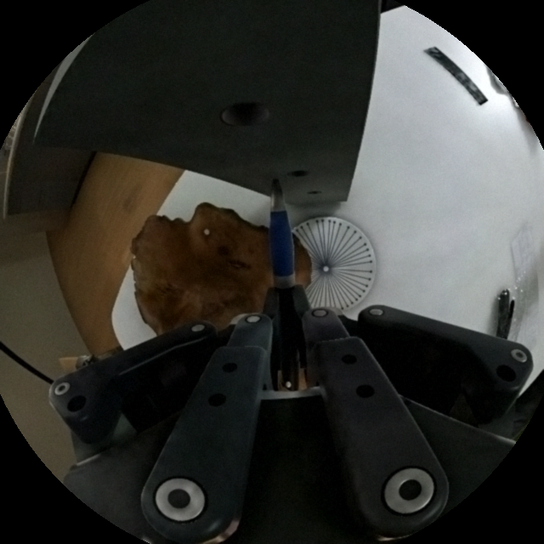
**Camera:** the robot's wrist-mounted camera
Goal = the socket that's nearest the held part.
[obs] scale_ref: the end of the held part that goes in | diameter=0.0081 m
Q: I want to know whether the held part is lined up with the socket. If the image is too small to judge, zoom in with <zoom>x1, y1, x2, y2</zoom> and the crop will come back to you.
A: <zoom>230, 150, 340, 260</zoom>
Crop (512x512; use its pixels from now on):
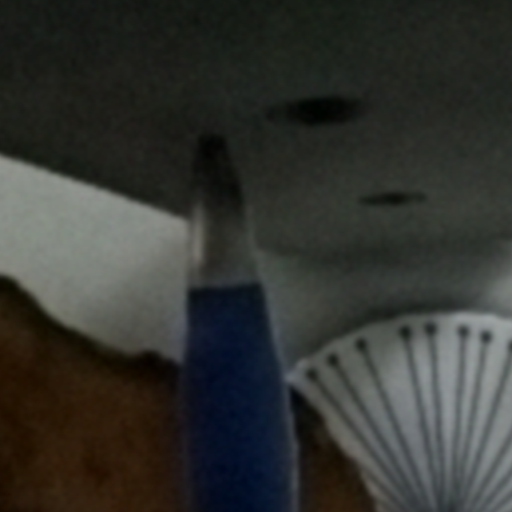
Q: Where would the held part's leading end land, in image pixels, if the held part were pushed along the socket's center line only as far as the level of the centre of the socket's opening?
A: (210, 123)
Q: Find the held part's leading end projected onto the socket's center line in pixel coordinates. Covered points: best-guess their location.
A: (323, 125)
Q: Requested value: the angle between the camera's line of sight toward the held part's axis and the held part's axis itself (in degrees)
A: 82.8°
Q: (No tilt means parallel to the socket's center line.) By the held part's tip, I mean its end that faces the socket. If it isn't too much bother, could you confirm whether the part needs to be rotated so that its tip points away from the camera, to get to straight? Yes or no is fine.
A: Yes
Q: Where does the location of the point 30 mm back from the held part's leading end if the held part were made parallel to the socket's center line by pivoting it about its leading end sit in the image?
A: (234, 437)
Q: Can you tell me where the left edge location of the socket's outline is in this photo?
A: (272, 115)
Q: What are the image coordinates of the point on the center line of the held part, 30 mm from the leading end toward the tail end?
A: (237, 432)
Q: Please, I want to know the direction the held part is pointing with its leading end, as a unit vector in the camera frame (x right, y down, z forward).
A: [-0.09, -0.94, -0.32]
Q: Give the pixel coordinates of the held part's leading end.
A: (211, 136)
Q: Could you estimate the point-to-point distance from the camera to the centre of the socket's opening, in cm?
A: 9.5 cm
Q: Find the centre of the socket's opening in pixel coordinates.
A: (321, 112)
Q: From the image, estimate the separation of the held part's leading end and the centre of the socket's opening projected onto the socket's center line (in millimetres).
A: 1.4 mm
